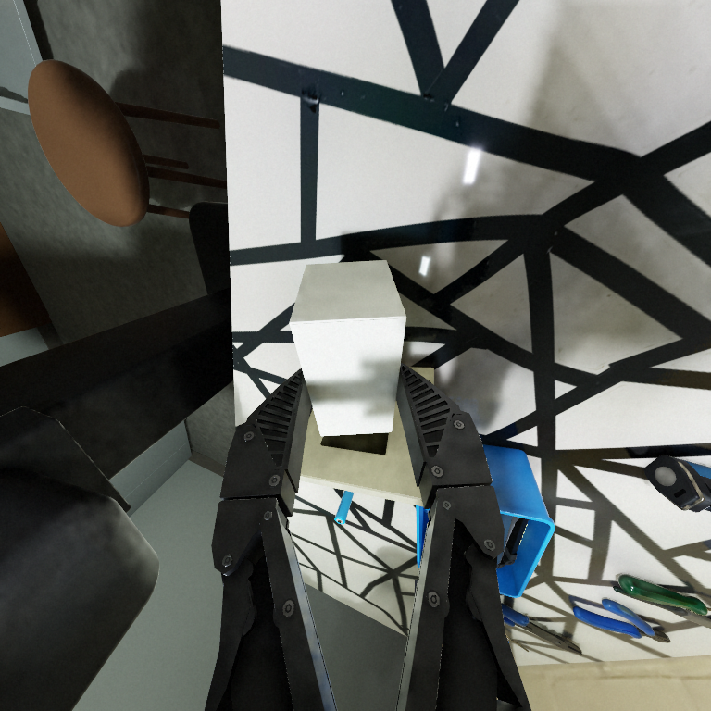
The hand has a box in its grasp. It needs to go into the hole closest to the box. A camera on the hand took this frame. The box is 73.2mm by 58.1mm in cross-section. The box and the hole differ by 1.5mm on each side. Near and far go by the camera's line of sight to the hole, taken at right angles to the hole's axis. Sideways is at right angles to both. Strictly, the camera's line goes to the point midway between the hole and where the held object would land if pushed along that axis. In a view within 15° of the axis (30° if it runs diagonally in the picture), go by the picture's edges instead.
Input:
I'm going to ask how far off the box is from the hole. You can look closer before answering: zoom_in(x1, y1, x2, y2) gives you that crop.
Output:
zoom_in(150, 220, 450, 520)
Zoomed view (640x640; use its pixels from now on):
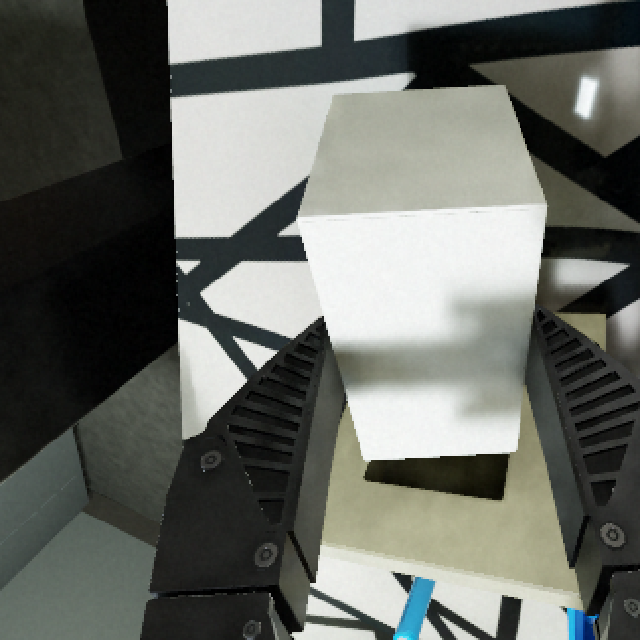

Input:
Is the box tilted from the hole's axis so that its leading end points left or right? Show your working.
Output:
Leading end at (436, 379)
50 mm back along its center line: (430, 296)
If it were straight, that would be at (402, 308)
The difference has a component of 31.4 px right
At about 2.76 px/mm, that's 31.4 / 2.76 = 11.4 mm
Its back end leans asin(11.4 / 50) = 13° that way, so its leading end points left
So: Left

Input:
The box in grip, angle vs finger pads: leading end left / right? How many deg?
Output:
0 degrees

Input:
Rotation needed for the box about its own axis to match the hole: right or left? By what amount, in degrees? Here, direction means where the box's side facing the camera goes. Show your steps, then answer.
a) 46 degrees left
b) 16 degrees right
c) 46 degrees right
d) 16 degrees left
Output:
Across its leading end, its midline runs from (369, 383) to (503, 375)
Matched to the hole, that would run from (373, 368) to (503, 391)
So it's rolled about 16° right
So: d

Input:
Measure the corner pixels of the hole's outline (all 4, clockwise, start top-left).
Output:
(407, 335), (524, 340), (502, 501), (363, 480)

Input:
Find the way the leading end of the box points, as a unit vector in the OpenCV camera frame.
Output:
[0.04, 0.73, 0.68]

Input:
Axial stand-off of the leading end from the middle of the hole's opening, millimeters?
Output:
19.8 mm

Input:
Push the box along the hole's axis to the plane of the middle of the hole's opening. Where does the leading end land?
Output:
(447, 401)

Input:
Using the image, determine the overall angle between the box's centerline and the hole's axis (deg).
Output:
13 degrees
